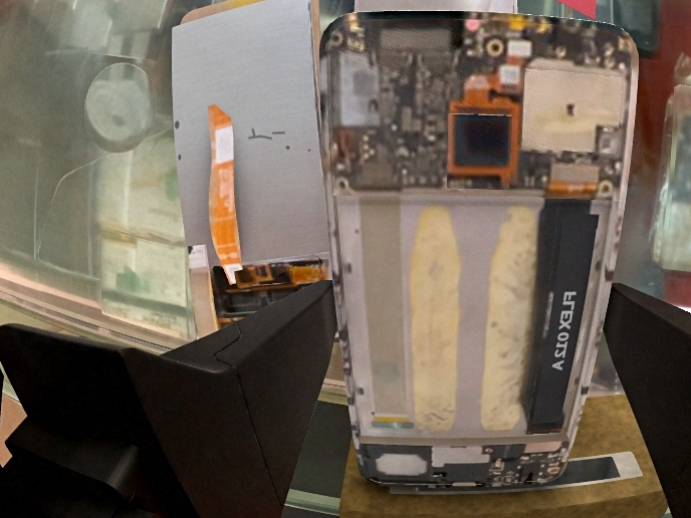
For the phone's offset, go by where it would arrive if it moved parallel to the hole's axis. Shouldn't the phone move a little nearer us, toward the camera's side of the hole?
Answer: No
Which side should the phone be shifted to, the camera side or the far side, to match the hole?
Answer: The far side, 7.0 mm.
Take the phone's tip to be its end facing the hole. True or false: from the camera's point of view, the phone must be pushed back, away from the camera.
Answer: True
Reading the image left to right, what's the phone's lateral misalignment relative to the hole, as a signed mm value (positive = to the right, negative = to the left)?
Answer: -19.8 mm
